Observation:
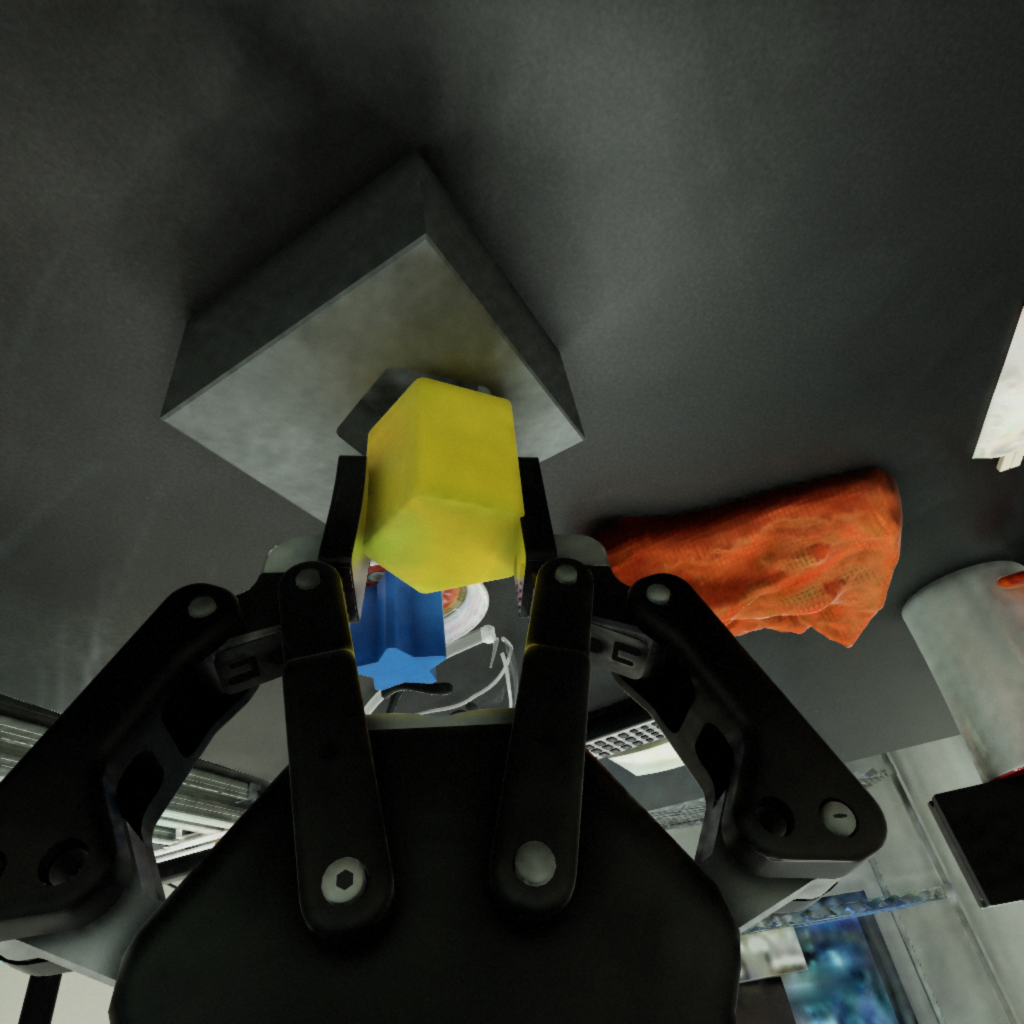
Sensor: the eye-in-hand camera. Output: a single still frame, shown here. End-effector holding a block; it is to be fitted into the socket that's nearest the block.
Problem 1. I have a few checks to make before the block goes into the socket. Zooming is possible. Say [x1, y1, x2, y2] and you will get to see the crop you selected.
[180, 280, 570, 670]
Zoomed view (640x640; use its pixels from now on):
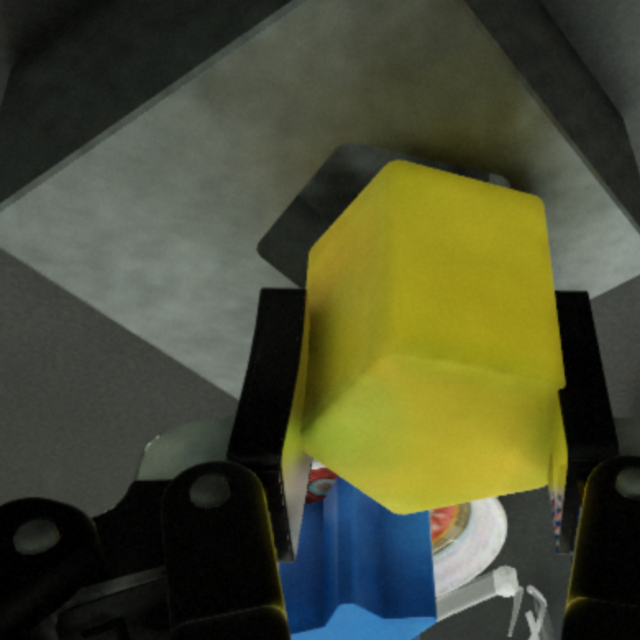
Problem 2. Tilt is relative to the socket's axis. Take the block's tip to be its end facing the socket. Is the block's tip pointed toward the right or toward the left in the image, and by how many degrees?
Toward the right, 4°
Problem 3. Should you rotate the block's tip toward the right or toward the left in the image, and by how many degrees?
Toward the left, 4°
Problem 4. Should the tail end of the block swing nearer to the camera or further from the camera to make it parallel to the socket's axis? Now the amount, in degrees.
1 degree further
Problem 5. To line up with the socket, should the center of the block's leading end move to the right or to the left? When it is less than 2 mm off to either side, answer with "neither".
Left
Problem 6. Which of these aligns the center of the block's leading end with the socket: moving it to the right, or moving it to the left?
Left
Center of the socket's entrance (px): (394, 244)
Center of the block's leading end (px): (435, 252)
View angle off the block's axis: 44 degrees
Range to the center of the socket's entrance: 18.2 cm
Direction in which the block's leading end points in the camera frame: [-0.08, -0.77, 0.63]
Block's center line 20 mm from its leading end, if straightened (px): (445, 341)
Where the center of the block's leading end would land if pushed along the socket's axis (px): (434, 243)
